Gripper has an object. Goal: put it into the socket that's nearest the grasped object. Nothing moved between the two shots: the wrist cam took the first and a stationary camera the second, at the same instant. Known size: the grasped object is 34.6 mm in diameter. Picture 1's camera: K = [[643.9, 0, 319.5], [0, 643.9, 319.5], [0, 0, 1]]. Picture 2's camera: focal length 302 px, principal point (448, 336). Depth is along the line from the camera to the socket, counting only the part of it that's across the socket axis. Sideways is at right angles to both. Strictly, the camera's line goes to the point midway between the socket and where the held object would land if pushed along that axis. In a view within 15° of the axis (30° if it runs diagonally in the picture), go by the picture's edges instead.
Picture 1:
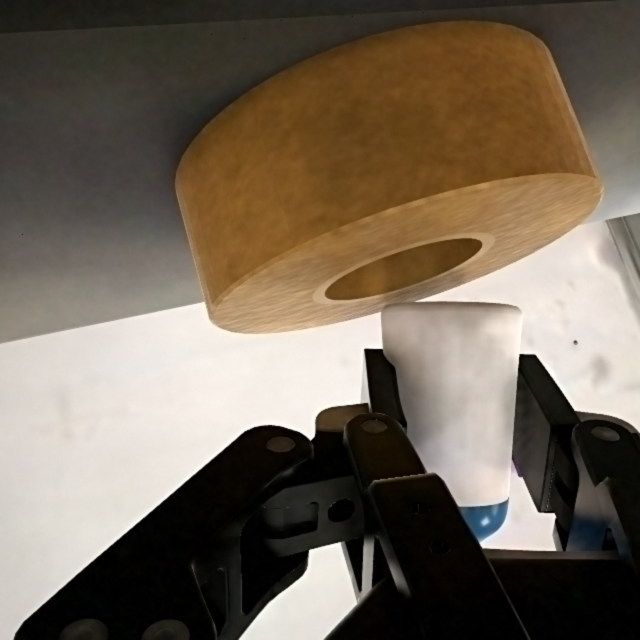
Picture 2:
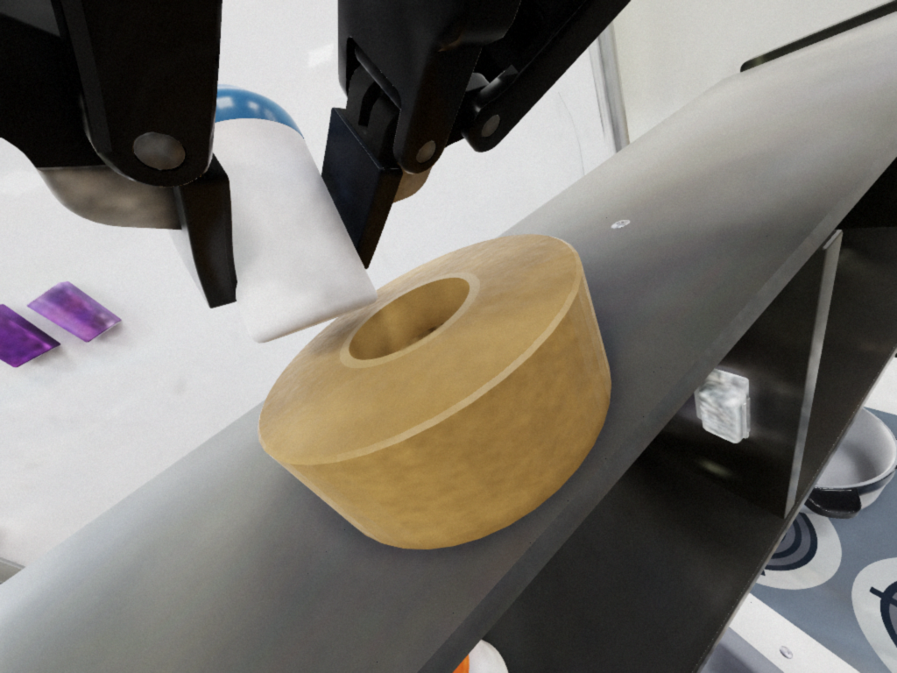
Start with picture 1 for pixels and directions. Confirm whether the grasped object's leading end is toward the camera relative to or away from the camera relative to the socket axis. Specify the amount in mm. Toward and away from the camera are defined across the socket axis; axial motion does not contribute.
away, 23.6 mm
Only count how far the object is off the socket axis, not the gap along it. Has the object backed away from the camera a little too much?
Yes
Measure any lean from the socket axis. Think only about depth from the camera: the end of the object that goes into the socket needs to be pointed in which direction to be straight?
Away from the camera
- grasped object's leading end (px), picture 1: (450, 305)
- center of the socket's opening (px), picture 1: (402, 271)
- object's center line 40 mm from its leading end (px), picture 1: (447, 467)
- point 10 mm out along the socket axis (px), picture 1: (416, 315)
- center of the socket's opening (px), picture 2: (407, 314)
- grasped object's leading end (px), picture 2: (321, 322)
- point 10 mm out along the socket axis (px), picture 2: (387, 281)
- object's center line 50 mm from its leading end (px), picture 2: (241, 139)
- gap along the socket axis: 6.8 mm
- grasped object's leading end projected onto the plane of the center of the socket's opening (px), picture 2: (336, 340)
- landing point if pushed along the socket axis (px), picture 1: (441, 280)
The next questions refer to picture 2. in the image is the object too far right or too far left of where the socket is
too far left
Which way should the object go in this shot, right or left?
It should go right.
